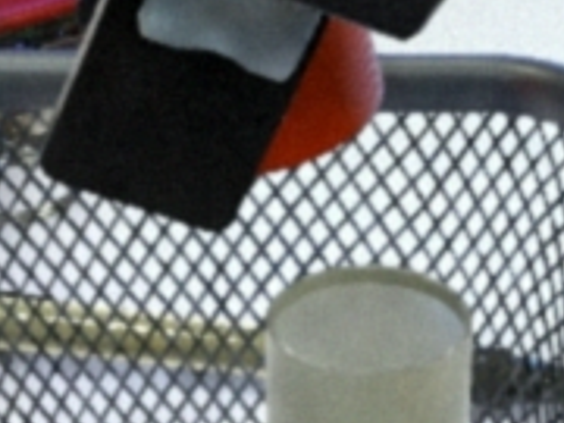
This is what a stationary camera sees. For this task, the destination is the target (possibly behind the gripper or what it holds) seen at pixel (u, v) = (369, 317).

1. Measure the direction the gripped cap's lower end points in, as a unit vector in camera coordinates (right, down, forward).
[0.17, 0.77, 0.61]
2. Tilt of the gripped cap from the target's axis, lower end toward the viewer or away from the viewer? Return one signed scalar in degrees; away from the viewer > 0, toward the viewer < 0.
5.3
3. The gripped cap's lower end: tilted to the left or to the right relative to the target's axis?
right
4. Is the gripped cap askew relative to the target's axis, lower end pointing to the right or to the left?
right
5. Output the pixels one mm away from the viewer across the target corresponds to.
4.7
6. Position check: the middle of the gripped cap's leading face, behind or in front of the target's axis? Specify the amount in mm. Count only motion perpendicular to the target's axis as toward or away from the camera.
behind, 11 mm
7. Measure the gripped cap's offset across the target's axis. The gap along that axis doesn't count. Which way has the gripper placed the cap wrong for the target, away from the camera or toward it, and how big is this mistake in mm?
Away from the camera, 11 mm.
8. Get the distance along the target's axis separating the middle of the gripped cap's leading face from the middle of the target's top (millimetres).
21 mm
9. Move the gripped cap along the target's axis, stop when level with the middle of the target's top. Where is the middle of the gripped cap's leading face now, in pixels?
[267, 267]
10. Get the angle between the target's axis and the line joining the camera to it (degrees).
57.5°
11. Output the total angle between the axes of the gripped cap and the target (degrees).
12.8°
